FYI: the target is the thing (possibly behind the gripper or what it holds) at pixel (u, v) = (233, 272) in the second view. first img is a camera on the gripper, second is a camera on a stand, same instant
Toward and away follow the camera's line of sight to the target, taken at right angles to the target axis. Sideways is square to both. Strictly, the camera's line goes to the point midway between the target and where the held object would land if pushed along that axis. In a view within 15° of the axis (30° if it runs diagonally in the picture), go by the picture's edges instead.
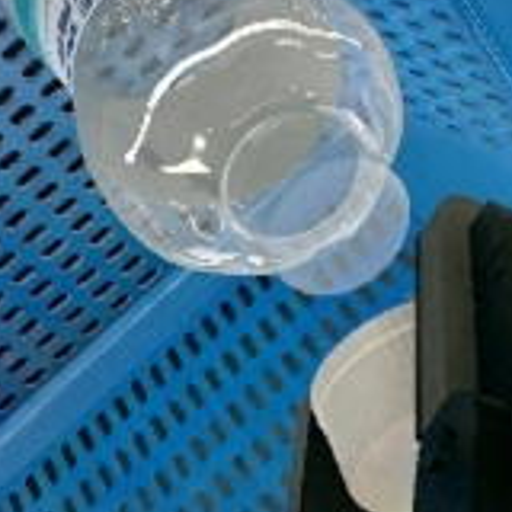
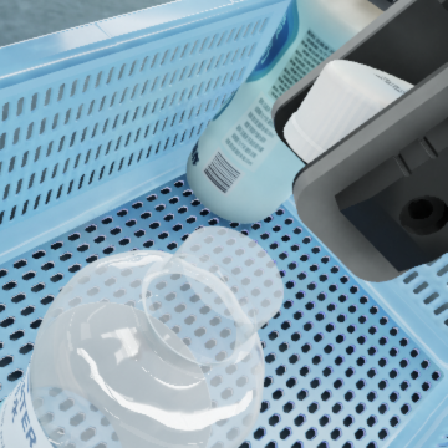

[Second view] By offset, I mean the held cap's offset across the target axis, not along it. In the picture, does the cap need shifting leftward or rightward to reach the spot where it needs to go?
It needs shifting leftward.
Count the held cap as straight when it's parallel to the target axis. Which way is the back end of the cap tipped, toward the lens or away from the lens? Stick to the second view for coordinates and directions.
Away from the lens
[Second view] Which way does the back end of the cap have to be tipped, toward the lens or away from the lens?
Toward the lens
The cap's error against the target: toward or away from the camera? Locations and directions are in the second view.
Away
